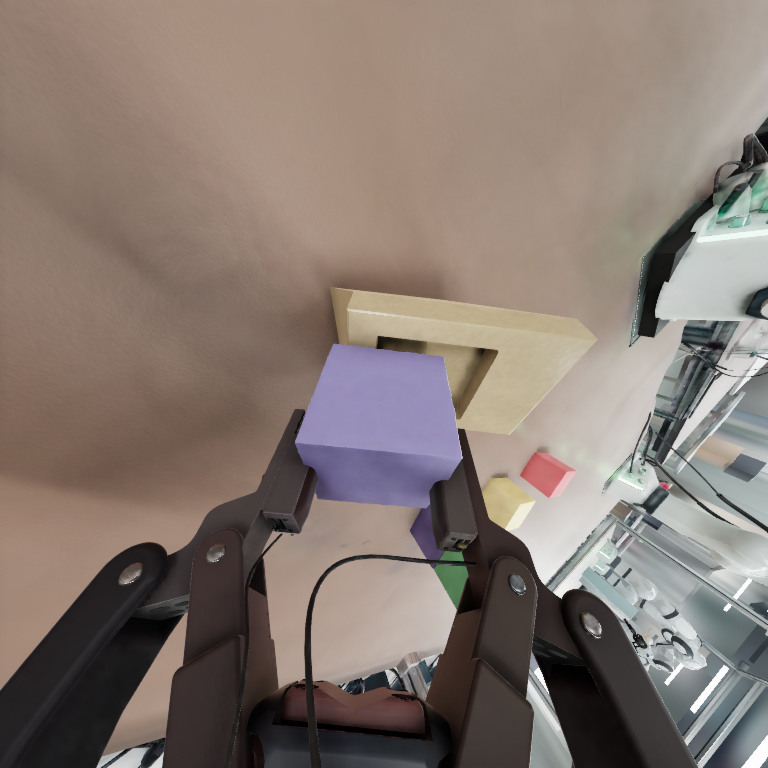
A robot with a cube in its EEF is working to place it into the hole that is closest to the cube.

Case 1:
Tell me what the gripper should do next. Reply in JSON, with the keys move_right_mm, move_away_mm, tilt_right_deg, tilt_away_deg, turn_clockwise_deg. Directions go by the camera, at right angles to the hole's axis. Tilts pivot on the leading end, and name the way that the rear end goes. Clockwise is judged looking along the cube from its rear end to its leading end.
{"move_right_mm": 25.2, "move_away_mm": -0.1, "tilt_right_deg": 0, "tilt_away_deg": 0, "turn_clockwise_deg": 0}
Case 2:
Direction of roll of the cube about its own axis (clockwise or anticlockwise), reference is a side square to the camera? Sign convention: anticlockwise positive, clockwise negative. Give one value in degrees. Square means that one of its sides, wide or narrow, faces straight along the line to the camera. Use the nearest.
-1
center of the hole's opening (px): x=425, y=384
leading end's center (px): x=384, y=386
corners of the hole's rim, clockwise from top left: x=376, y=335, x=500, y=350, x=460, y=419, x=370, y=409
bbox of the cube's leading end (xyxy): [332, 342, 445, 418]
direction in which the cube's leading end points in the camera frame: [0.07, -0.71, 0.70]
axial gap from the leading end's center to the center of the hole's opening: 1.6 mm
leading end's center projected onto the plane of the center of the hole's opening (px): x=384, y=384
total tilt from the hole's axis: 0°
